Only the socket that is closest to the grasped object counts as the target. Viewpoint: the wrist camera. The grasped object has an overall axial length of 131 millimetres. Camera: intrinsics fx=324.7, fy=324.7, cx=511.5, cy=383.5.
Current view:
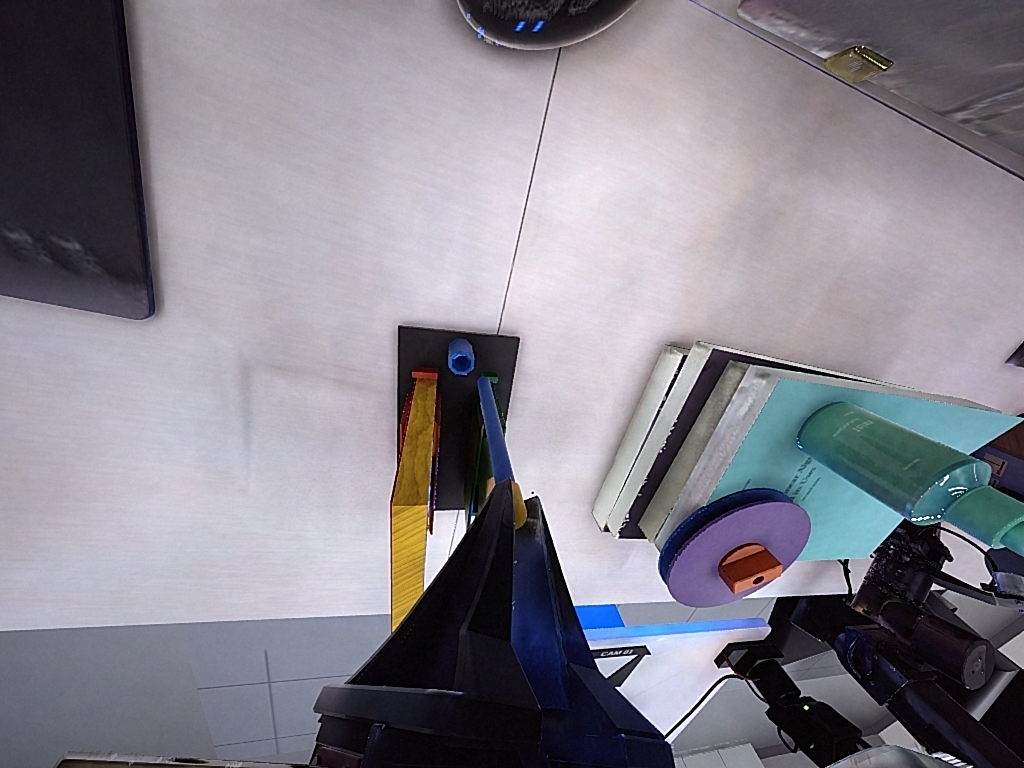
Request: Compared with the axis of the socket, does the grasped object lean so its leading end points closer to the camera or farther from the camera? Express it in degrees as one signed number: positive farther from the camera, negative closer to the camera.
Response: -1
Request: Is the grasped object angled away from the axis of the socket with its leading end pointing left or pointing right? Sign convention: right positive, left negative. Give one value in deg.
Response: 0
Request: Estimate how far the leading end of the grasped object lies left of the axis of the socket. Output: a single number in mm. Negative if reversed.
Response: -13.4
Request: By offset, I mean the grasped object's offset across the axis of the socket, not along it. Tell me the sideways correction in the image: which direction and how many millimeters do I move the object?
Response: Left, 13.4 mm
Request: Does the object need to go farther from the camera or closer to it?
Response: Closer to the camera, by 15.8 mm.
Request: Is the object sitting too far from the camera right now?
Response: Yes
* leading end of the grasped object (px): [483, 380]
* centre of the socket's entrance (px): [461, 363]
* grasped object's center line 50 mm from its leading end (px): [490, 416]
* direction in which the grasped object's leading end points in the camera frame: [-0.17, -0.45, 0.88]
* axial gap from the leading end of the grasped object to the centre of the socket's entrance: 1.3 mm
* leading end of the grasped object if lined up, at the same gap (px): [461, 364]
